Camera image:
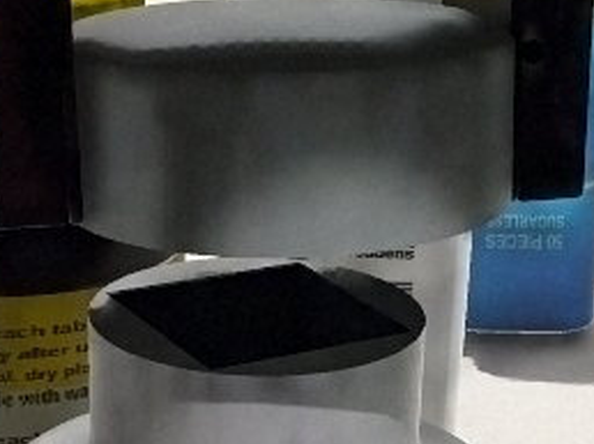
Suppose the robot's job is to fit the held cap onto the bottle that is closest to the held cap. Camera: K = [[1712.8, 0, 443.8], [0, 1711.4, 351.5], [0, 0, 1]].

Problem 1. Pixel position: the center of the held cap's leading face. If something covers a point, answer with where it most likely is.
(290, 193)
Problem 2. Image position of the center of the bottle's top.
(258, 311)
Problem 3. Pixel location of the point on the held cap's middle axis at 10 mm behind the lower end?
(287, 80)
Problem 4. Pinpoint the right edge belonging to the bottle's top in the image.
(427, 316)
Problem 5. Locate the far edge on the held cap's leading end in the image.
(290, 142)
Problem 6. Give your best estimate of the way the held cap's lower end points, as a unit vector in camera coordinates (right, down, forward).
[0.00, 0.94, 0.34]
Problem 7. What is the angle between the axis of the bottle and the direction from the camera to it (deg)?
69
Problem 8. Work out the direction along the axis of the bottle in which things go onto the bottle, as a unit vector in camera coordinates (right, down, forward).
[-0.06, 0.93, 0.37]
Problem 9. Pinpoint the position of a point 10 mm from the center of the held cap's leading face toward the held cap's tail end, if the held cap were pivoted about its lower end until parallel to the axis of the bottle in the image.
(293, 81)
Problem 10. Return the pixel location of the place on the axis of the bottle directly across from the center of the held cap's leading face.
(261, 184)
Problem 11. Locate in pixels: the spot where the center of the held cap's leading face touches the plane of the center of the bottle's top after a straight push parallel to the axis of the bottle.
(286, 321)
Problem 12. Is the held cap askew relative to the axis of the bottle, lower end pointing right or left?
Right
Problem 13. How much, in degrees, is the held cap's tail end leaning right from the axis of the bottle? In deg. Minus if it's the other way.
-3
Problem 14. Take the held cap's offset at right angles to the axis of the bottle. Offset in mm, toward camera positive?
2.4 mm
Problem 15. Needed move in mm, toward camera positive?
-2.4 mm
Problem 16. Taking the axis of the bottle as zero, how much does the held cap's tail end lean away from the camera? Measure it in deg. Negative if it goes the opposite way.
+2
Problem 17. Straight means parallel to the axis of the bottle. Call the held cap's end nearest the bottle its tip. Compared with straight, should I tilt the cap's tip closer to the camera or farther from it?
Farther from the camera.
